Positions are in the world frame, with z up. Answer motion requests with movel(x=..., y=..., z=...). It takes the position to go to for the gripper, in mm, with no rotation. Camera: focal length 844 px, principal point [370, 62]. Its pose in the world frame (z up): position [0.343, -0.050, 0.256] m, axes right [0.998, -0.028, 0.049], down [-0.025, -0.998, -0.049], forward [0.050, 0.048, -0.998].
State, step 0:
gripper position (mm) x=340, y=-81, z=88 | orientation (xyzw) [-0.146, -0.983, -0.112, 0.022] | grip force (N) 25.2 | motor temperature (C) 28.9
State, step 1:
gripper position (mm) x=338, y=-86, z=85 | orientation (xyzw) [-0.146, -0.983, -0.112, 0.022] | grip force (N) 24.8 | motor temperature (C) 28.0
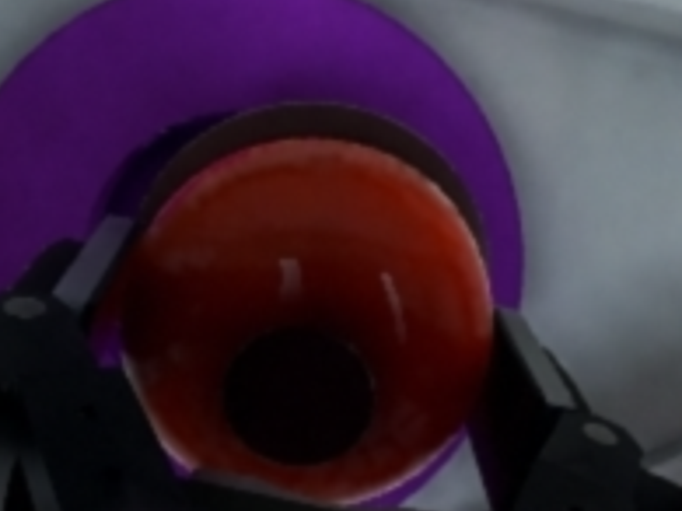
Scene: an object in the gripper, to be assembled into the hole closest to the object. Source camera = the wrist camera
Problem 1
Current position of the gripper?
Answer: x=338, y=-86, z=85
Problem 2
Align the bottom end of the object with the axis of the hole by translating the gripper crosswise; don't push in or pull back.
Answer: movel(x=318, y=-90, z=85)
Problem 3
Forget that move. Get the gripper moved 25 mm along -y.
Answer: movel(x=338, y=-111, z=85)
